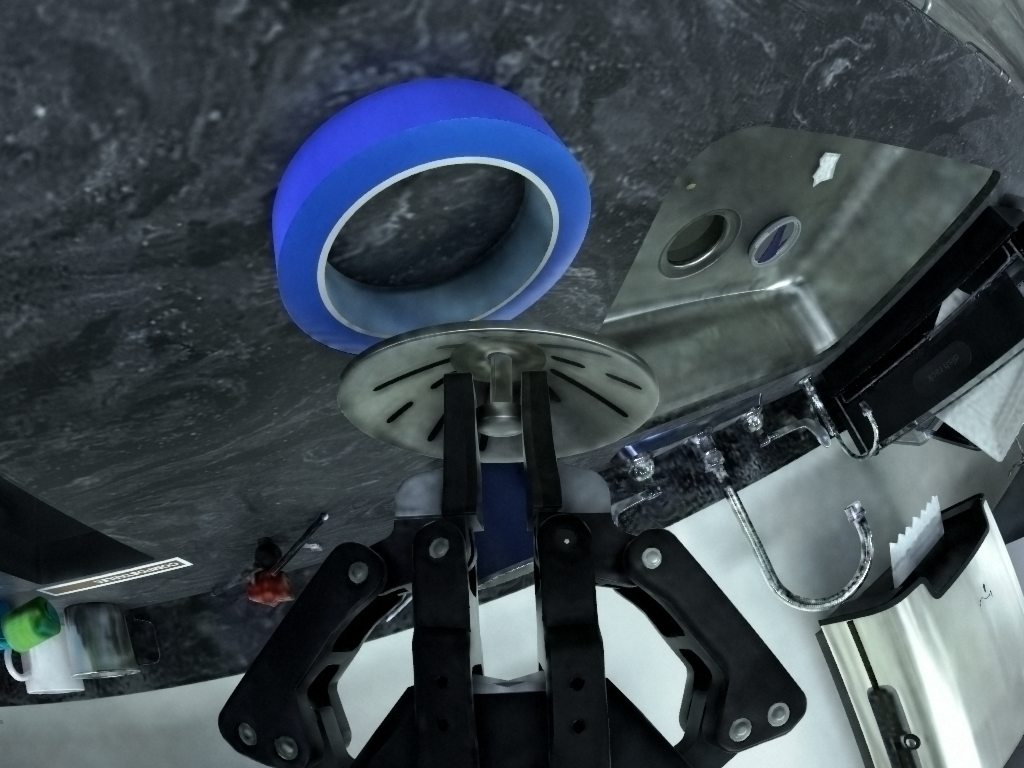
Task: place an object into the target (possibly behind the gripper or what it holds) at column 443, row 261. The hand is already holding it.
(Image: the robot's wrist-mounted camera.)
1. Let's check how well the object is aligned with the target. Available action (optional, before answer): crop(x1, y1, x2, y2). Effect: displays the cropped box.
crop(210, 0, 650, 440)
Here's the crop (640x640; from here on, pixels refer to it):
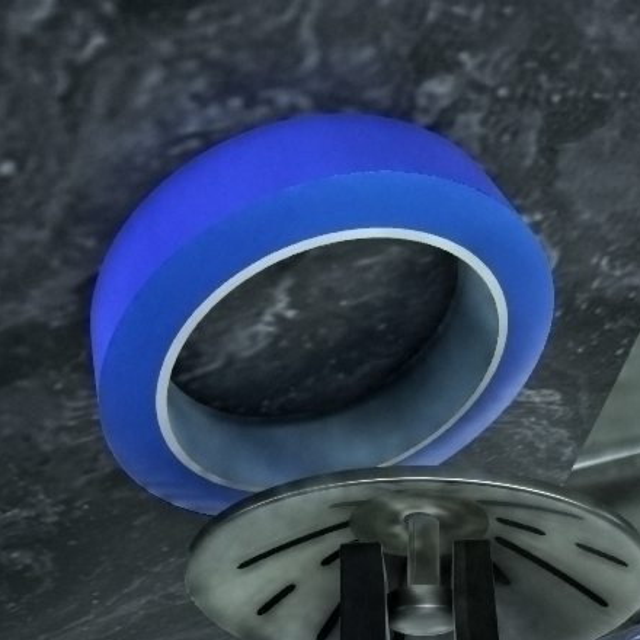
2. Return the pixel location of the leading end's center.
[418, 517]
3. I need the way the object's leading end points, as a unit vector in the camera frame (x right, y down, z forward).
[-0.02, -0.90, 0.44]
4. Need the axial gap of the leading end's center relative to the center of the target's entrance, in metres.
0.0387 m
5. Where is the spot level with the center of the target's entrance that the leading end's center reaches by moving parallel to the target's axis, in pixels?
[355, 376]
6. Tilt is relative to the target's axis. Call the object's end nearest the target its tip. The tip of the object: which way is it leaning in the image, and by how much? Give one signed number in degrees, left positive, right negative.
-21°
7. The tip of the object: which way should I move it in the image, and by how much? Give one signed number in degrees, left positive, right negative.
21°
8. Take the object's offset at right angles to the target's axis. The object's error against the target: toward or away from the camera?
Away
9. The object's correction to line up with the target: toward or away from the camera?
Toward
